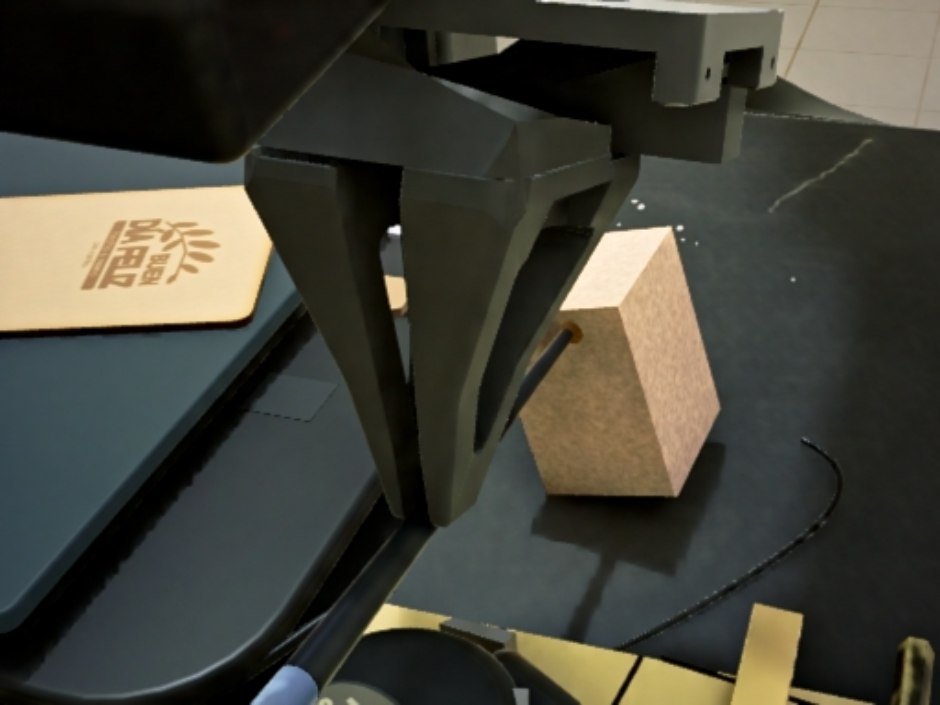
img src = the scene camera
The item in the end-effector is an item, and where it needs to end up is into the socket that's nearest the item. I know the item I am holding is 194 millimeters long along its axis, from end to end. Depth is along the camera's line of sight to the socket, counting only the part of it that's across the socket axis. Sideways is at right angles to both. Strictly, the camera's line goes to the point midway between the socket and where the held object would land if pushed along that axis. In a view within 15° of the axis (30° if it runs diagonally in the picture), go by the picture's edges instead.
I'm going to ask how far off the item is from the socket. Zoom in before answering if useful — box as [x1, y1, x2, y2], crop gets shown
[440, 300, 630, 490]
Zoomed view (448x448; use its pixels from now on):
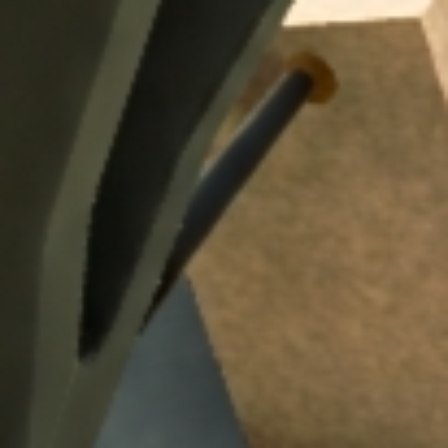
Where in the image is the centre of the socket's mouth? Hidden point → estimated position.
[309, 79]
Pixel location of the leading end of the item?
[299, 83]
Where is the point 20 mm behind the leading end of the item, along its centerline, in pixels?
[224, 176]
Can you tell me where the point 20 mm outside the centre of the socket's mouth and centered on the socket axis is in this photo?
[235, 183]
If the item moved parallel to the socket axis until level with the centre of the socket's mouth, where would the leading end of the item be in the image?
[303, 77]
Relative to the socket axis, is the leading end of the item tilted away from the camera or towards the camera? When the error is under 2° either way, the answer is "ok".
away
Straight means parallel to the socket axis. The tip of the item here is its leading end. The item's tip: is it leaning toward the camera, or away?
away
